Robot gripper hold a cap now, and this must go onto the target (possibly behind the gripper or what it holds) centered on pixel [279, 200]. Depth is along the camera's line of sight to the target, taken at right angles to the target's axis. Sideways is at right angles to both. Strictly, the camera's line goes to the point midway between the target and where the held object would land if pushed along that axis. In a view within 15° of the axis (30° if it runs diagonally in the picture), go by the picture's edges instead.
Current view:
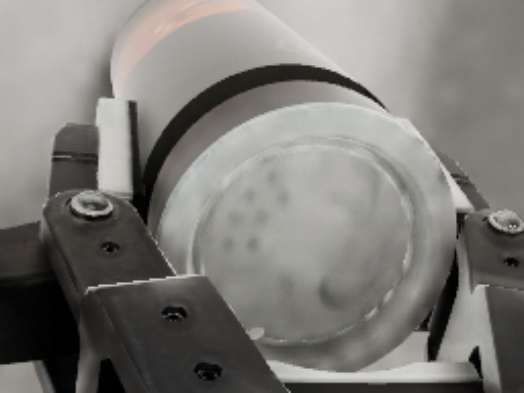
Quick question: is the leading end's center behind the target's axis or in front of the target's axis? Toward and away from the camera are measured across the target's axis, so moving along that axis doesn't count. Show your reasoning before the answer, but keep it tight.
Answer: Leading end at [290, 219], target at [279, 200]
Gap along the axis ≈ 2.9 mm
Pushed straight on, it lands at [286, 211]
Its miss has a component of 13.0 px away from the viewer
Scale that way ≈ 6.23 px/mm
Offset = 13.0 / 6.23 = 2.1 mm
Answer: Behind
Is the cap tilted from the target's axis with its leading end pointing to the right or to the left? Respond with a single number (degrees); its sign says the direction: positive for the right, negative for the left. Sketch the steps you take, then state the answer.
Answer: Leading end at [290, 219]
10 mm back along its center line: [306, 247]
If it were straight, that would be at [307, 247]
The difference has a component of 0.6 px to the left
At about 7.67 px/mm, that's 0.6 / 7.67 = 0.1 mm
Its rear end leans asin(0.1 / 10) = 1° that way, so its leading end points to the right
Answer: 1
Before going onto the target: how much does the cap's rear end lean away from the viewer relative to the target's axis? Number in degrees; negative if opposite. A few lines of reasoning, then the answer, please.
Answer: Leading end at [290, 219]
10 mm back along its center line: [306, 247]
If it were straight, that would be at [307, 247]
The difference has a component of 0.8 px toward the viewer
At about 6.6 px/mm, that's 0.8 / 6.6 = 0.1 mm
Its rear end leans asin(0.1 / 10) = 1° that way, so its leading end points away from the viewer
Answer: -1
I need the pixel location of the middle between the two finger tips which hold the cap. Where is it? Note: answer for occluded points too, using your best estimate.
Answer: [245, 153]
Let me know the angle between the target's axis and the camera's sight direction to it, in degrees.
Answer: 25
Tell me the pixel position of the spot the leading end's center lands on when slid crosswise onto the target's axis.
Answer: [283, 208]
